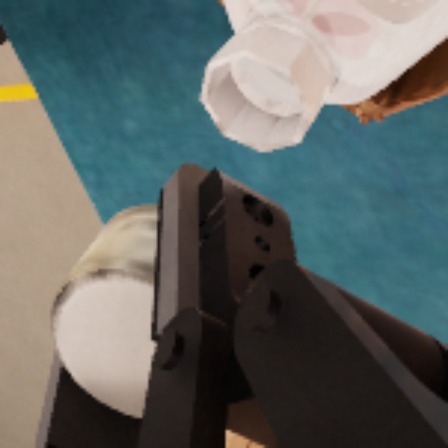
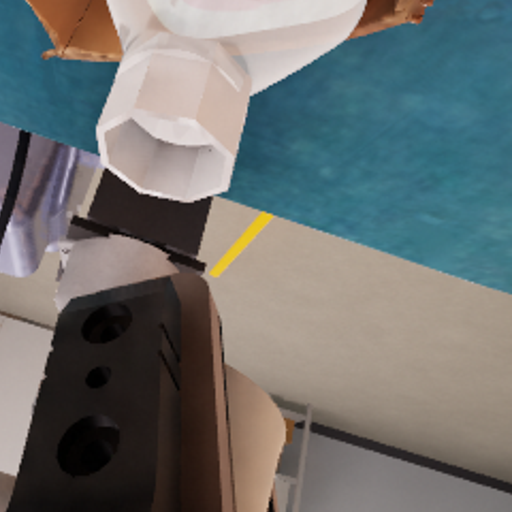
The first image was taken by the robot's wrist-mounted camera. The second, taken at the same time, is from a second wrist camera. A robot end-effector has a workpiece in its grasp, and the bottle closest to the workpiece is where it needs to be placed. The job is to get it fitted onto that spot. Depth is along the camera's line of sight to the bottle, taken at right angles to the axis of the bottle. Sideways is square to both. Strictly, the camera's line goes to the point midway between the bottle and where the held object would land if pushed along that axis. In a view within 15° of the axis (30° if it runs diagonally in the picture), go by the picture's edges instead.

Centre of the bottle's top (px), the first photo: (252, 103)
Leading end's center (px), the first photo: (168, 278)
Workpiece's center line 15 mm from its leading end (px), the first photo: (142, 325)
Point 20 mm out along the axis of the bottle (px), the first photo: (212, 155)
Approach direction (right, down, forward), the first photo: [0.52, -0.52, 0.68]
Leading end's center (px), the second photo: (184, 405)
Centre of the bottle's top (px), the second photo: (163, 160)
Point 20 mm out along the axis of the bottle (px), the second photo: (132, 256)
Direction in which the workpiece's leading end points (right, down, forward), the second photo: [0.36, -0.66, 0.66]
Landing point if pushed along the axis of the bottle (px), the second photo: (232, 206)
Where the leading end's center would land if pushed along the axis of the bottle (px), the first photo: (248, 162)

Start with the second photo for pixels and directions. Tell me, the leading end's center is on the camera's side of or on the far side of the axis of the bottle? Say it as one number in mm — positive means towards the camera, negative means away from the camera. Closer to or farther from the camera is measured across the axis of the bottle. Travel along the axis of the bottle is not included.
-8

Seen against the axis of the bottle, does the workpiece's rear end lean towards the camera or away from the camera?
Towards

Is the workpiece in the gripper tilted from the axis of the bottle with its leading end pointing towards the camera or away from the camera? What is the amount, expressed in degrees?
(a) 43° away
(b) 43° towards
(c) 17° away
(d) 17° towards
c

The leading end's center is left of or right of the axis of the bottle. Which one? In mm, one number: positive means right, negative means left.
15

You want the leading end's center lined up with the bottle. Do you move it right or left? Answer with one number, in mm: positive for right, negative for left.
-15
